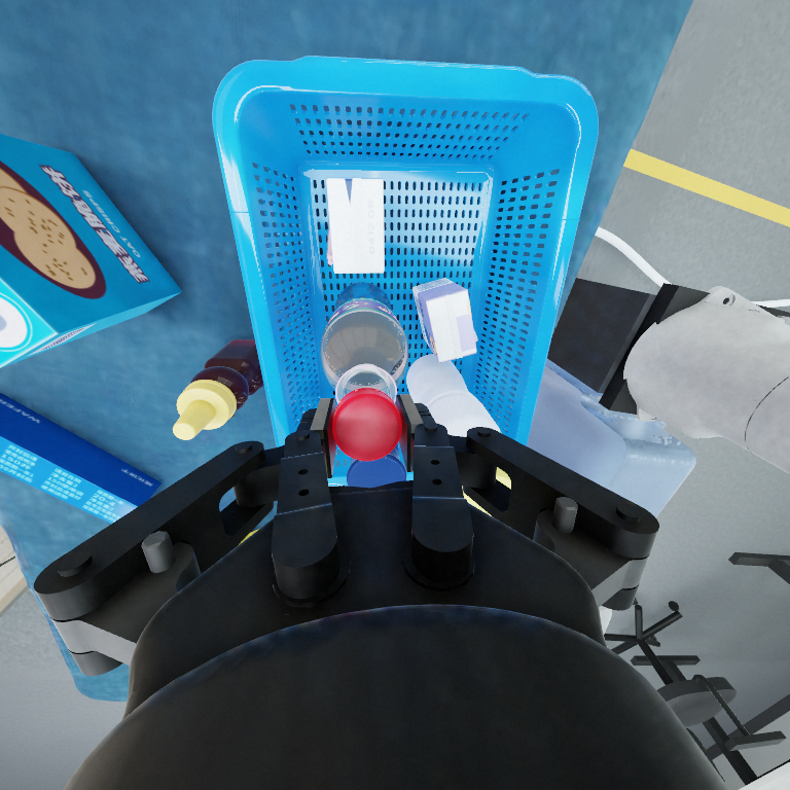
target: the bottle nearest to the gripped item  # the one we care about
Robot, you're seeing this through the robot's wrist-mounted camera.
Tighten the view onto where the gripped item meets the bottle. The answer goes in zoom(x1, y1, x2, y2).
zoom(300, 360, 410, 470)
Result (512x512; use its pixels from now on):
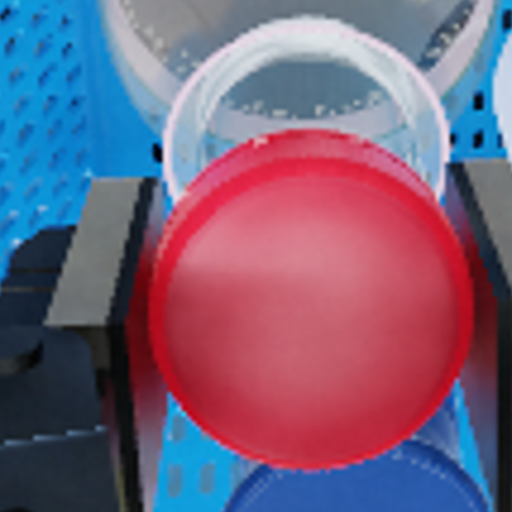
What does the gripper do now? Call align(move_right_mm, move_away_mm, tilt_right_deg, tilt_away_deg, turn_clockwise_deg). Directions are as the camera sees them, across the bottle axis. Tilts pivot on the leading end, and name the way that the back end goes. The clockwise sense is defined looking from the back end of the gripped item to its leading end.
align(0.4, -1.2, -1, 18, 0)
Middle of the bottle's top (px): (311, 229)
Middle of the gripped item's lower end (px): (308, 277)
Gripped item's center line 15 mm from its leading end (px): (313, 315)
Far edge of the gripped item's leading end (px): (315, 421)
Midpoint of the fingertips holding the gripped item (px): (308, 277)
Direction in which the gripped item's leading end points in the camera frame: [-0.11, -0.16, 0.98]
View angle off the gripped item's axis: 13.7°
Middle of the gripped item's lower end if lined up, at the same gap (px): (312, 266)
